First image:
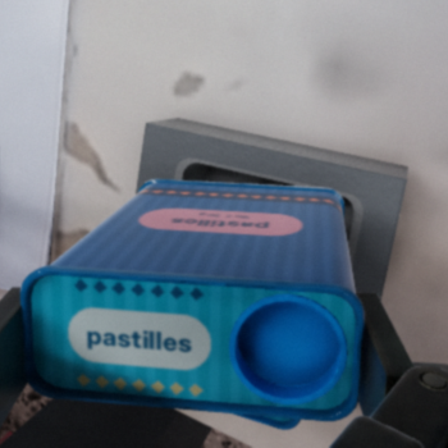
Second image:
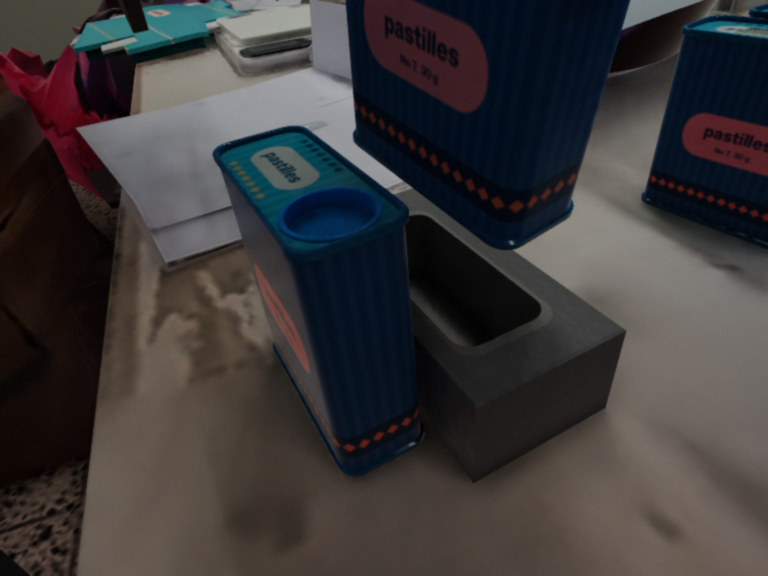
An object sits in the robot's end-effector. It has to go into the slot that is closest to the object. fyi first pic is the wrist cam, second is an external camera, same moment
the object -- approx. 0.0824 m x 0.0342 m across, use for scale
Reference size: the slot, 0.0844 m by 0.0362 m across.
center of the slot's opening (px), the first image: [261, 215]
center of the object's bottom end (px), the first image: [239, 224]
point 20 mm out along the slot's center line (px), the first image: [249, 226]
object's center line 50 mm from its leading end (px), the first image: [218, 273]
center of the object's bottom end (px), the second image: [452, 171]
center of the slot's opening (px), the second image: [438, 269]
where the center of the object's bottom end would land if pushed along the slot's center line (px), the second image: [453, 265]
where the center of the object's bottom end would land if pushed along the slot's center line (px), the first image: [265, 203]

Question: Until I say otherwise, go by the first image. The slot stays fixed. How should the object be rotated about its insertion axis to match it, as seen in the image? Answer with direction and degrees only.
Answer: clockwise 7.9 degrees

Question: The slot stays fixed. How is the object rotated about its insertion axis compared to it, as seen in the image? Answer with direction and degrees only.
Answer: counterclockwise 7.9 degrees

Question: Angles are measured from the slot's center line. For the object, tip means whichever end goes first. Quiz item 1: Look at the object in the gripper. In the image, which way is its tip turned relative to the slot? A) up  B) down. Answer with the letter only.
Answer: A

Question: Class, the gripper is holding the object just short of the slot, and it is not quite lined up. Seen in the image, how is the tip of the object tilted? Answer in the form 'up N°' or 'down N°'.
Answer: up 3.5°

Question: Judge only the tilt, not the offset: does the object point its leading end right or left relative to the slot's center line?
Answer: left

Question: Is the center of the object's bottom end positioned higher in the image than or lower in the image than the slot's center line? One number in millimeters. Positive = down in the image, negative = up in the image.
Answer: -6.0

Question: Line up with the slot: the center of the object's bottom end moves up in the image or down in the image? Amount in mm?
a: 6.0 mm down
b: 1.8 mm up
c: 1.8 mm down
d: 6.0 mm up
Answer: a
